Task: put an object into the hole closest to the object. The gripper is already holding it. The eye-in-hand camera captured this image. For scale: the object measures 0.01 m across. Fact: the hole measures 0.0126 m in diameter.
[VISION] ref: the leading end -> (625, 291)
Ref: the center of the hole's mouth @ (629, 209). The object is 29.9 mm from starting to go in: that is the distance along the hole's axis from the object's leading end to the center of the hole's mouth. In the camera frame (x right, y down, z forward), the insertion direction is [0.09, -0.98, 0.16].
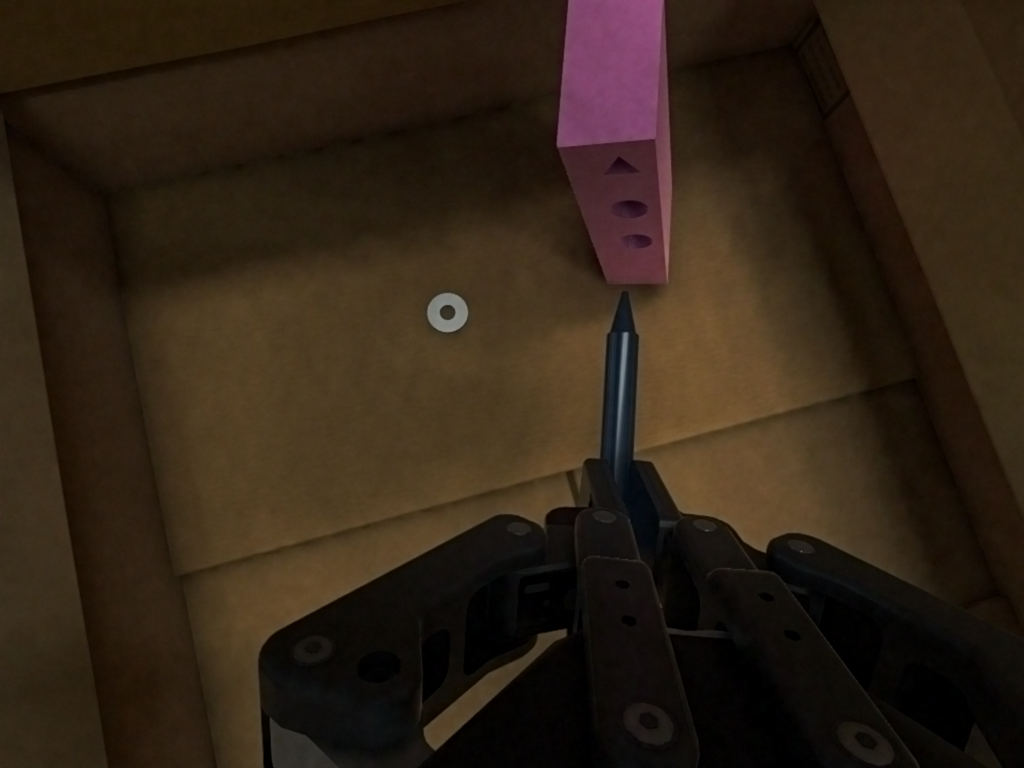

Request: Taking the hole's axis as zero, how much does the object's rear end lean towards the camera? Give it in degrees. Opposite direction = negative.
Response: 0
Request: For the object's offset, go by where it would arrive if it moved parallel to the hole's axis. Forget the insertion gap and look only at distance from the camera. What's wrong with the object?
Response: Too close to the camera.
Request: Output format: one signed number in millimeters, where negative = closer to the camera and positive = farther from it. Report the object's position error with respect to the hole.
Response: -4.4
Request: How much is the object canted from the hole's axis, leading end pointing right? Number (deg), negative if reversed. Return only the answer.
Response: 0
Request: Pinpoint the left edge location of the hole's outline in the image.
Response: (609, 209)
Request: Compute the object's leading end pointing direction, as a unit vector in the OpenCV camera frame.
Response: [0.08, -0.98, 0.17]
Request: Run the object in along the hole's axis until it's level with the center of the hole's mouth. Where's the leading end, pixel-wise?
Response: (630, 203)
